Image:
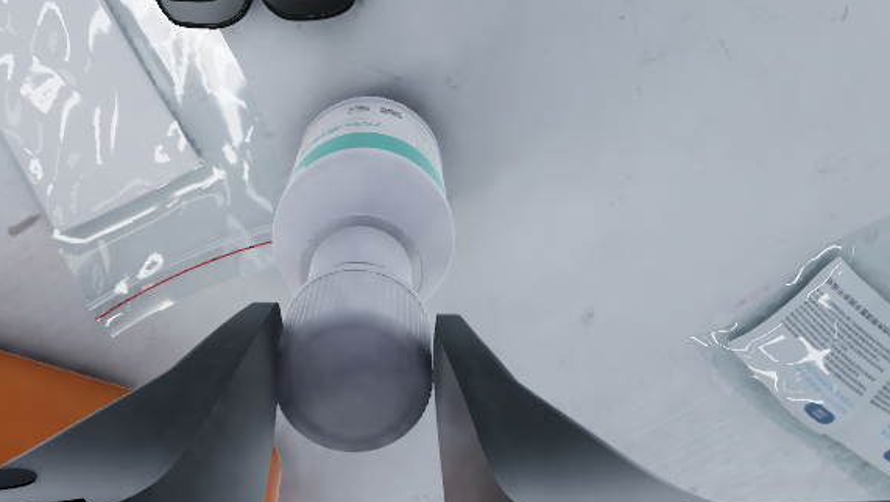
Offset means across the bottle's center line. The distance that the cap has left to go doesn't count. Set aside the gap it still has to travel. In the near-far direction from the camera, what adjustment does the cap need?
Move it farther from the camera.
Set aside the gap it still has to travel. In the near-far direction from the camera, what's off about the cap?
It's too near the camera.
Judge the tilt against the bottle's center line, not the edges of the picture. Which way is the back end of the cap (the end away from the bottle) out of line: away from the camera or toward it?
Toward it
